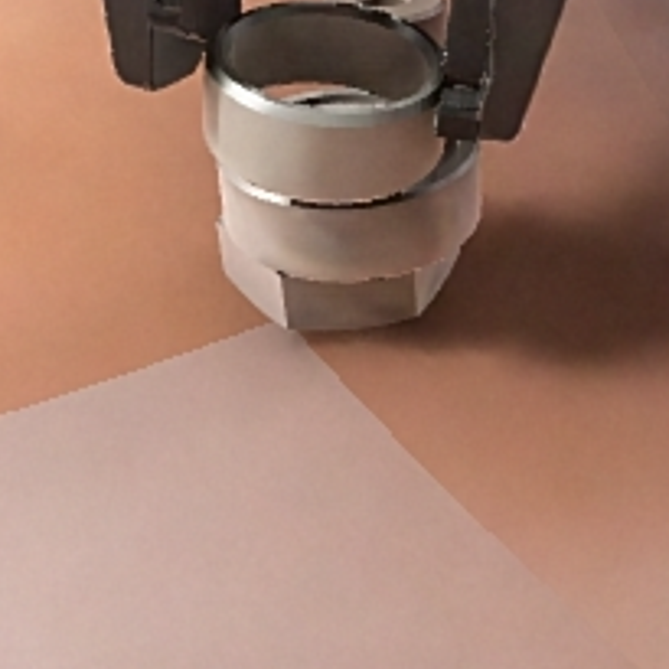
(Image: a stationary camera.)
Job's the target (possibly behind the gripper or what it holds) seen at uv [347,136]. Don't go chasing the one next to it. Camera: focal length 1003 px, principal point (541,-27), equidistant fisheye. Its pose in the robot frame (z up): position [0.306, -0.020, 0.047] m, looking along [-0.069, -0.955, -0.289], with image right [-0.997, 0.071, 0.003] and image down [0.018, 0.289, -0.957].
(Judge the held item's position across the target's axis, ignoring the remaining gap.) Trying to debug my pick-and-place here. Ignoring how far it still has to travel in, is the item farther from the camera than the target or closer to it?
Closer

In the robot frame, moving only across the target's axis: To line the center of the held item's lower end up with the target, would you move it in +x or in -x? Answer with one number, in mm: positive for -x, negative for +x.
1

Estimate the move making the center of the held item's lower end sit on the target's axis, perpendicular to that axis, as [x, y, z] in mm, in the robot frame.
[-0.7, -7.6, 0.0]

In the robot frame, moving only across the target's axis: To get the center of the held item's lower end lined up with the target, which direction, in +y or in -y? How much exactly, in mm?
-y, 8 mm

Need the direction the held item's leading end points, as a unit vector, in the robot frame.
[0.16, -0.11, -0.98]

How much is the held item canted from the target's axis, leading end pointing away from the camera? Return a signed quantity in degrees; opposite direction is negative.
8

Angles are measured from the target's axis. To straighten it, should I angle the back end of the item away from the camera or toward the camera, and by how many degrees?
Away from the camera, 8 degrees

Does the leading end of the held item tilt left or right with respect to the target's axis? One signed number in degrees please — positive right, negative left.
-8

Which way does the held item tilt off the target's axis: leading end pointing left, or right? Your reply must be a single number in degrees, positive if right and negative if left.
-8

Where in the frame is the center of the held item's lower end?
(323,135)

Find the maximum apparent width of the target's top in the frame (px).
264 px

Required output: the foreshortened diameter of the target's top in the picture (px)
117 px

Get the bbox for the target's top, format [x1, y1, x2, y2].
[215, 84, 480, 201]

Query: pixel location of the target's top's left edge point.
(215,145)

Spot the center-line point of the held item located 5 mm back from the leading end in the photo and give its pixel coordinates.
(328,76)

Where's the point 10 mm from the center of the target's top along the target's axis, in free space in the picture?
(339,20)

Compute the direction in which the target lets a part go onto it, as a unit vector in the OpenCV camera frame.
[0.00, 0.96, 0.29]

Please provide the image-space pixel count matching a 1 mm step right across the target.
12.3

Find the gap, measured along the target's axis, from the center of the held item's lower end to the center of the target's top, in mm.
4 mm

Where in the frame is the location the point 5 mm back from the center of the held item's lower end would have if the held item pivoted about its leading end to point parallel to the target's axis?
(317,72)

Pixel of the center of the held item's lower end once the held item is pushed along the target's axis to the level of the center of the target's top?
(327,181)

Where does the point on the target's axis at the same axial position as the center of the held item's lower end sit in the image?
(344,93)

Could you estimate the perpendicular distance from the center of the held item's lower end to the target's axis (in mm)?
8 mm
